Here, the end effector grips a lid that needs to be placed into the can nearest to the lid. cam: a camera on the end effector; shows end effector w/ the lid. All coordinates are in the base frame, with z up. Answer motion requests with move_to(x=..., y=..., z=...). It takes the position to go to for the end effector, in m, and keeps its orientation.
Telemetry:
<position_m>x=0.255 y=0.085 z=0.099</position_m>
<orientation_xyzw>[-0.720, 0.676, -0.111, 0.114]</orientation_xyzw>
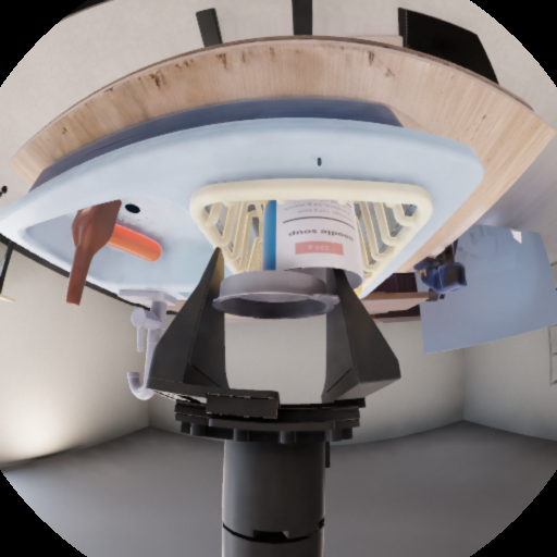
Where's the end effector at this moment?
x=0.255 y=0.085 z=0.099

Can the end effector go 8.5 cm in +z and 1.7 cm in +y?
move_to(x=0.255, y=0.102, z=0.184)
